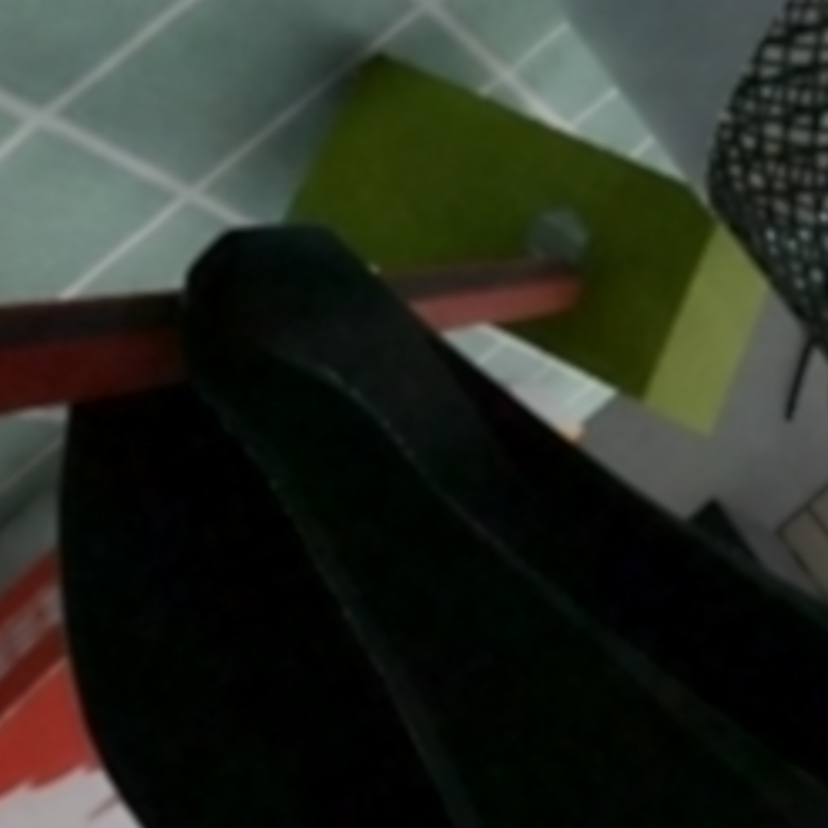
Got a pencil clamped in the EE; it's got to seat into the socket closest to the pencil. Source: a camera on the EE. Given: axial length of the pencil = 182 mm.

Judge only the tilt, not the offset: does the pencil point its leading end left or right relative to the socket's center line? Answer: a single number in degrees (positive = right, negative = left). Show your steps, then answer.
Leading end at (555, 283)
50 mm back along its center line: (408, 303)
If it were straight, that would be at (426, 202)
The difference has a component of 19.3 px left
At about 8.54 px/mm, that's 19.3 / 8.54 = 2.3 mm
Its back end leans asin(2.3 / 50) = 3° that way, so its leading end points right
=> 3
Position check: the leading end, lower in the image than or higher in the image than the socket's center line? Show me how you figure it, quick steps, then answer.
Leading end at (555, 283), socket at (556, 239)
Gap along the axis ≈ 3.5 mm
Pushed straight in, it lands at (562, 287)
Its miss has a component of 48.3 px down in the image
Scale that way ≈ 7.24 px/mm
Offset = 48.3 / 7.24 = 6.7 mm
=> lower
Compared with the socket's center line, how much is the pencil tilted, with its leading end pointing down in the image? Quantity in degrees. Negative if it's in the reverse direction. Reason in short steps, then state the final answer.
Leading end at (555, 283)
50 mm back along its center line: (408, 303)
If it were straight, that would be at (426, 202)
The difference has a component of 98.0 px down in the image
At about 9.34 px/mm, that's 98.0 / 9.34 = 10.5 mm
Its back end leans asin(10.5 / 50) = 12° that way, so its leading end points up in the image
=> -12
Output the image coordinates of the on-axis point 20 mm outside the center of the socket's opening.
(513, 208)
